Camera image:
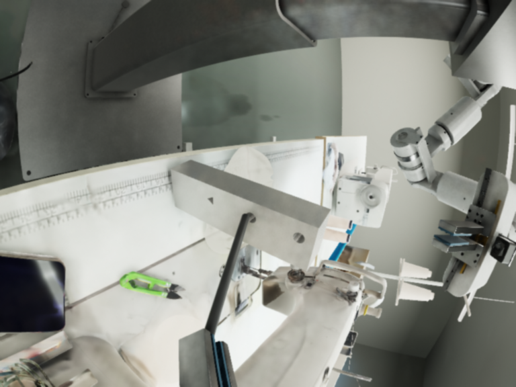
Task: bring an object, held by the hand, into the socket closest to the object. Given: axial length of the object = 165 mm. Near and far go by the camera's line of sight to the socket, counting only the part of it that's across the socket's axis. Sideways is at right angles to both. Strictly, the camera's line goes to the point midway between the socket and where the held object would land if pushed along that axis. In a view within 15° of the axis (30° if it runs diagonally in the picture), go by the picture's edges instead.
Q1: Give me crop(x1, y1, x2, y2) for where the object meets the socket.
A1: crop(200, 180, 300, 280)
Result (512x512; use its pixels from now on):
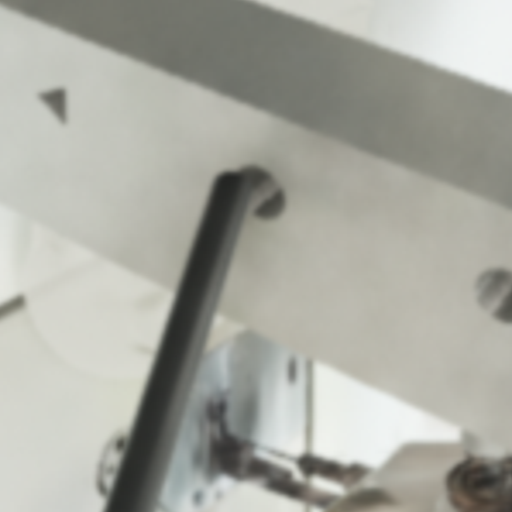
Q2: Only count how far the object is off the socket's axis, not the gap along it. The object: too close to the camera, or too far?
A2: Too far
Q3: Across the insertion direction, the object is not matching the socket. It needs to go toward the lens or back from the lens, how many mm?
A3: Toward the lens, 1.8 mm.
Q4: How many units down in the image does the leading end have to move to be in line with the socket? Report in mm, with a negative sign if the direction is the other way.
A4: +3.8
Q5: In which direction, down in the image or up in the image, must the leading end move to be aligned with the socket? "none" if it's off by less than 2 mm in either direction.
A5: down
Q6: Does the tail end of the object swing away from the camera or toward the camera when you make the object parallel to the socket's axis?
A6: away
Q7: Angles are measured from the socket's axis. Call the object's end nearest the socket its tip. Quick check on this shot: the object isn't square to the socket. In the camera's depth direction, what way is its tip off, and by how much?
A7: Away from the camera, 10°
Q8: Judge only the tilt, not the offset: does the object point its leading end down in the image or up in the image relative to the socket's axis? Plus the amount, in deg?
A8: up, 21 degrees
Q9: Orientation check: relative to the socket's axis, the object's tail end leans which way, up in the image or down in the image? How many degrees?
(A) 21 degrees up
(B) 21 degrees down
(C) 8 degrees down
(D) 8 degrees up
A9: B
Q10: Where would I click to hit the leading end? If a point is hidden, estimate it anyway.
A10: [233, 186]
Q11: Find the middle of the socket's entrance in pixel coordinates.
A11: [259, 192]
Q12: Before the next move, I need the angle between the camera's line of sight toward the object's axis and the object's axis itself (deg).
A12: 42 degrees
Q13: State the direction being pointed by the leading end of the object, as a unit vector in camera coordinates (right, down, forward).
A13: [0.16, -0.56, 0.81]
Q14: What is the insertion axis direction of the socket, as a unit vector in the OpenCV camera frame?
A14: [0.53, -0.40, 0.75]
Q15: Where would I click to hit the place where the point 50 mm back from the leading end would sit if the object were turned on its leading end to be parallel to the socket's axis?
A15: [45, 339]
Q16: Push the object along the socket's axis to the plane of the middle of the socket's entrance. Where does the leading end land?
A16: [240, 180]
